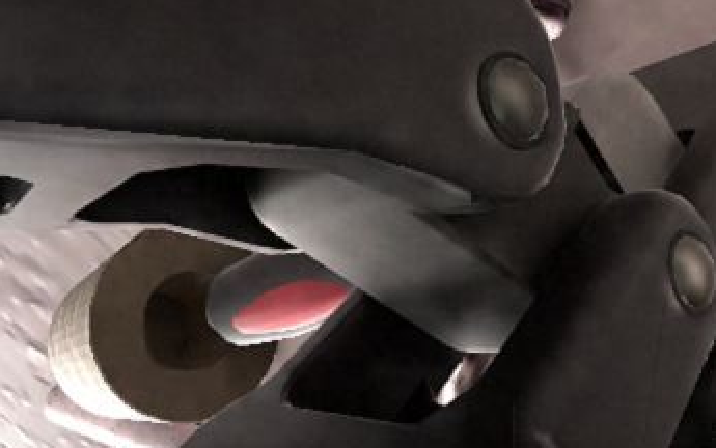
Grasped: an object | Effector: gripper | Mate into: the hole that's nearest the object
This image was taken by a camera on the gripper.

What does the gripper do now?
Tilt the object's rear end 12.8° toward the camera, pivoting on its leading end. Shift the object 6 mm toward the camera. Then guide it straight in.
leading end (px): (223, 311)
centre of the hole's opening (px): (192, 319)
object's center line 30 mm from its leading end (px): (309, 281)
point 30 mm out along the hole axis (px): (246, 303)
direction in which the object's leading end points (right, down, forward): [-0.67, 0.30, 0.68]
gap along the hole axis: 3 mm
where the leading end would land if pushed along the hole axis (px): (217, 313)
